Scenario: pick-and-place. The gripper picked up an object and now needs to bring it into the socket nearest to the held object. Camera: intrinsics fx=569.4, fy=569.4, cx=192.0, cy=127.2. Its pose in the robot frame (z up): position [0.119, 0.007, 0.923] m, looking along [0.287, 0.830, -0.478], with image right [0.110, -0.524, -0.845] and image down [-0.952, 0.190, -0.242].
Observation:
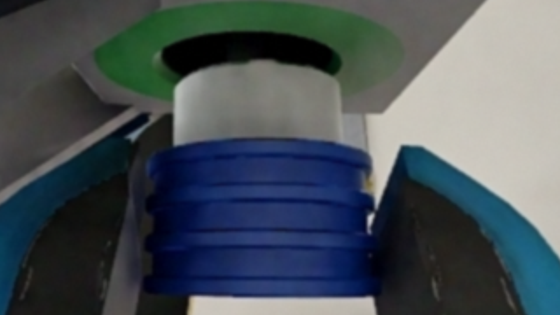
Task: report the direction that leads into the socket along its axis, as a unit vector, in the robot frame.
[0.99, 0.00, 0.11]

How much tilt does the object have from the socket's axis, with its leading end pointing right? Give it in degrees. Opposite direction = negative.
-1

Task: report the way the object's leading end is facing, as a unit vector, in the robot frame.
[0.99, 0.02, 0.11]

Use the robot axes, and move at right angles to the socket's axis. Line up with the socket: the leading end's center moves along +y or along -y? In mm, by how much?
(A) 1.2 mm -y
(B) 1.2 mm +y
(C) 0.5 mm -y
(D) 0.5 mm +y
A

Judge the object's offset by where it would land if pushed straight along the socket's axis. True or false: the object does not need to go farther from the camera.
True

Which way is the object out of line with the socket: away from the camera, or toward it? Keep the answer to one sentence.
It is out of line away from the camera.

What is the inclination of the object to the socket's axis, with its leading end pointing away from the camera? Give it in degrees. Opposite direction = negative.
1

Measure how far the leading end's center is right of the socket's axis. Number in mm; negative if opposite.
2.2

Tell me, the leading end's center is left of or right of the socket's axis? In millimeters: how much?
Right, 2.2 mm
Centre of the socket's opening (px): (244, 67)
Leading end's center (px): (255, 87)
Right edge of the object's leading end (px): (338, 85)
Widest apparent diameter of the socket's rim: 180 px
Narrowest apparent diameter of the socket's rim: 61 px
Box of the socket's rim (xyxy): [155, 31, 335, 93]
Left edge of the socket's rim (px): (155, 68)
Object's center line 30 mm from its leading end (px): (258, 242)
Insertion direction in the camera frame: [0.02, -0.97, 0.23]
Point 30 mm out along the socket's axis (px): (245, 223)
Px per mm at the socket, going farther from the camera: 1.7
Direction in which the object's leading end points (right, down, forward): [0.01, -0.97, 0.25]
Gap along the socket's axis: 3.2 mm
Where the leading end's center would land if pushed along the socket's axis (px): (255, 72)
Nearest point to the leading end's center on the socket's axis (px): (244, 82)
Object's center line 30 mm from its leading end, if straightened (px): (257, 242)
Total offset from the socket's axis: 3.9 mm
